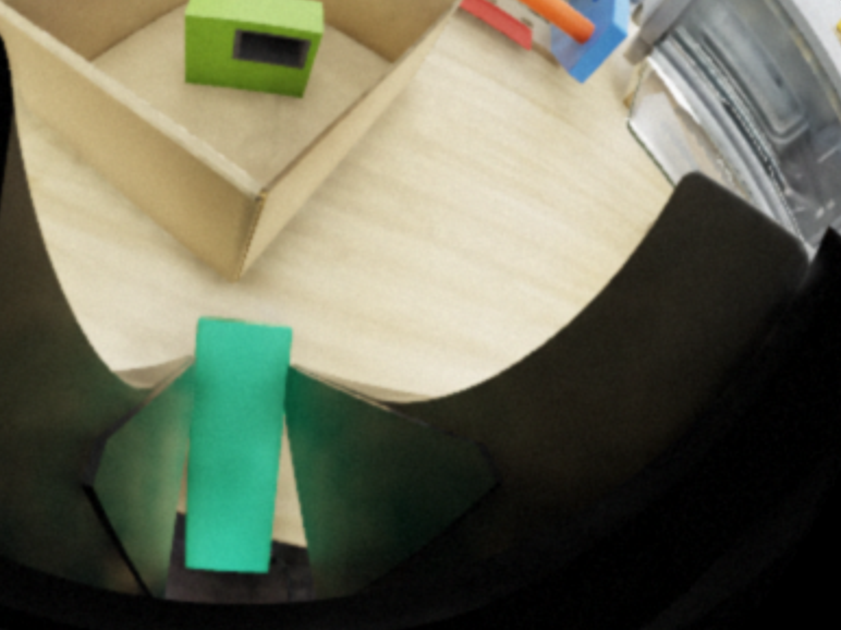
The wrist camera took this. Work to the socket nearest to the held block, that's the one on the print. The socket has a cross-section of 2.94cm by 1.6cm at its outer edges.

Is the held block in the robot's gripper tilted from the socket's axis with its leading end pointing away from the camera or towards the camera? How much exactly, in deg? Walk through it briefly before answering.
If it were straight, the held block would be seen about 78° from end-on
It's seen about 95° from end-on
Its rear end leans 95 - 78 = 17° away from the camera, so its leading end points towards the camera
Answer: 17 degrees towards
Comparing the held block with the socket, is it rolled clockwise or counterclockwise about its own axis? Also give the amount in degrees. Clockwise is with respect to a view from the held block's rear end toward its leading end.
1 degree counterclockwise
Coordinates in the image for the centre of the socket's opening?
(270, 49)
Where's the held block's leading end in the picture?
(244, 321)
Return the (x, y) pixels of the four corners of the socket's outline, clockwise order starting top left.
(240, 31), (305, 41), (298, 66), (237, 57)
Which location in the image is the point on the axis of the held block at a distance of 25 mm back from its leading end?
(237, 398)
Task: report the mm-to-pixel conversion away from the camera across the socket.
1.6
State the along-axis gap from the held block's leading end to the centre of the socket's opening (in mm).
124.0
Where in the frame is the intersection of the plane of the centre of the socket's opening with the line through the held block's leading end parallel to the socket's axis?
(270, 49)
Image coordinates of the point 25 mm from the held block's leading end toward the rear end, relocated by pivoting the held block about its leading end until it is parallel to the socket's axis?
(239, 401)
